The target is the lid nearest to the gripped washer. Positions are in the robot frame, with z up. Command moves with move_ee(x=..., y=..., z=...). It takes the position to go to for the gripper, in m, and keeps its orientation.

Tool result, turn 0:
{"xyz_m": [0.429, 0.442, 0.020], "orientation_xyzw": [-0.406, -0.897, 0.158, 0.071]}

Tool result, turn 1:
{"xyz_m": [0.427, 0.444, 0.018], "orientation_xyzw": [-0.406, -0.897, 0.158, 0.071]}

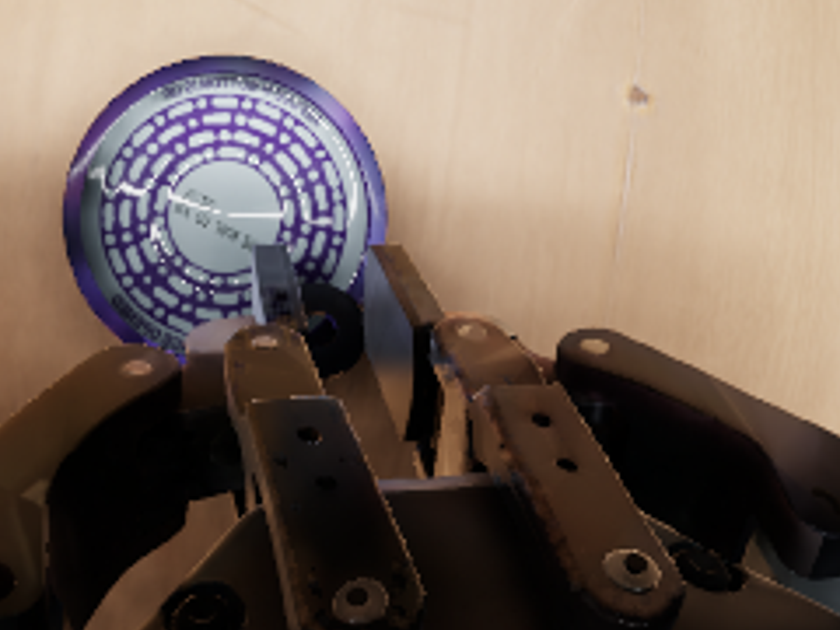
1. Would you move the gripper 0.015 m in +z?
move_ee(x=0.427, y=0.444, z=0.033)
